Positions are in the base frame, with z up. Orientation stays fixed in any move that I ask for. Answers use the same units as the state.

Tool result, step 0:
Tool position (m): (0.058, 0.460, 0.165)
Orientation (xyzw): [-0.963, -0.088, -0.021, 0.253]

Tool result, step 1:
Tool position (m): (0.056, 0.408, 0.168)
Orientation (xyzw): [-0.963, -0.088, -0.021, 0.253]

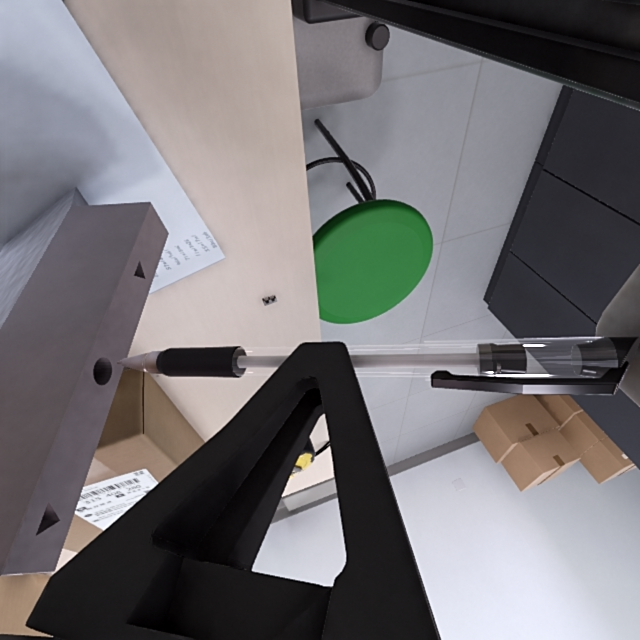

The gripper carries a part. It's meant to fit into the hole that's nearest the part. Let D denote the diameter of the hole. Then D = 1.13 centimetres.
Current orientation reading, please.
[-0.963, -0.088, -0.021, 0.253]
